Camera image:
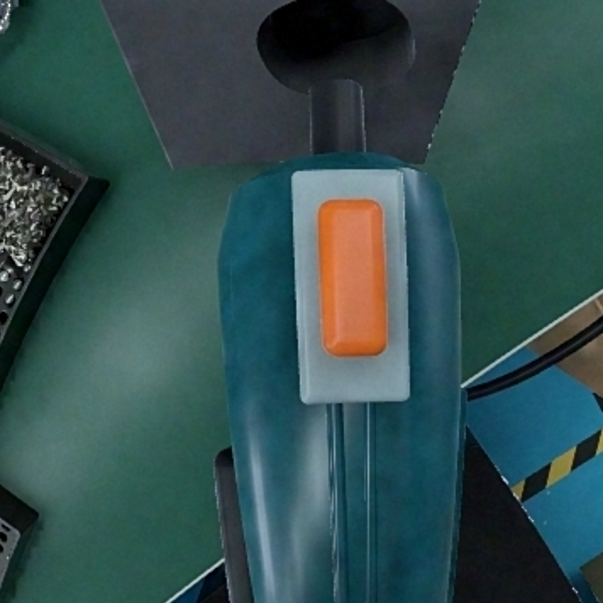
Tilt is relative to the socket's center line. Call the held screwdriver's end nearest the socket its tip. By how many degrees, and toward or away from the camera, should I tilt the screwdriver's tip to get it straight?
17 degrees, away from the camera.

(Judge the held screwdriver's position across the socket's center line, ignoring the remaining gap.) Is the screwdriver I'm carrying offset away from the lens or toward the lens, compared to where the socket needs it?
It's offset away from the lens.
